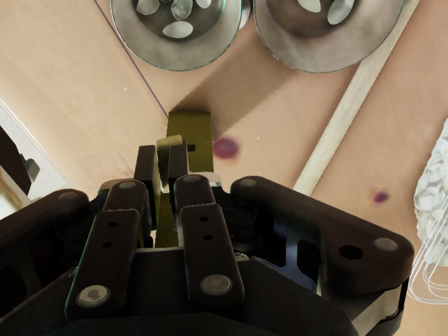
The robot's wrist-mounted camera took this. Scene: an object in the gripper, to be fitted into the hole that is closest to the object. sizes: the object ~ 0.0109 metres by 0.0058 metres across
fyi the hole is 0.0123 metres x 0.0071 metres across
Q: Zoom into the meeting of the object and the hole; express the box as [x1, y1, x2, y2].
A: [130, 130, 240, 240]
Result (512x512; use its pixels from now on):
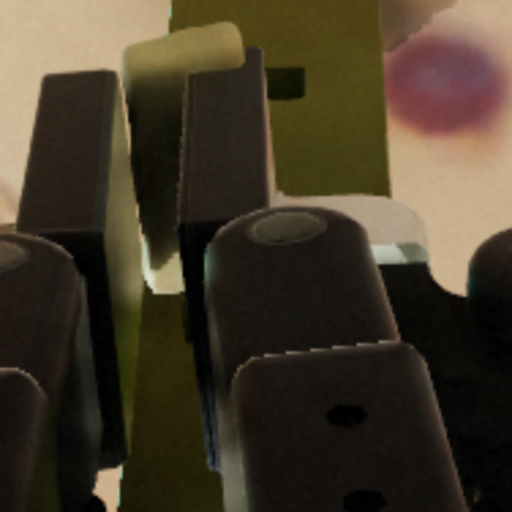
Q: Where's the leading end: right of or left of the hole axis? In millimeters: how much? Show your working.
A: Leading end at (198, 282), hole at (243, 324)
Gap along the axis ≈ 5.3 mm
Pushed straight in, it lands at (200, 325)
Its miss has a component of 42.8 px left
Scale that way ≈ 10.39 px/mm
Offset = 42.8 / 10.39 = 4.1 mm
Final answer: Left, 4.1 mm
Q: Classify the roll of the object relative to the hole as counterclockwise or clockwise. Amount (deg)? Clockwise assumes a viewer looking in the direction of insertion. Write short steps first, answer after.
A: Across its leading end, its midline runs from (145, 288) to (250, 275)
Matched to the hole, that would run from (144, 283) to (251, 280)
So it's rolled about 9° counterclockwise
Final answer: Counterclockwise, 9°
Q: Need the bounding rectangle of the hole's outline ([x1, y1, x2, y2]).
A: [181, 300, 306, 347]
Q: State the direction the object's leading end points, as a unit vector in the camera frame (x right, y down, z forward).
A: [-0.01, 0.81, 0.59]
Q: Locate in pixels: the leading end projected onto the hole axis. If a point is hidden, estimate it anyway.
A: (241, 280)
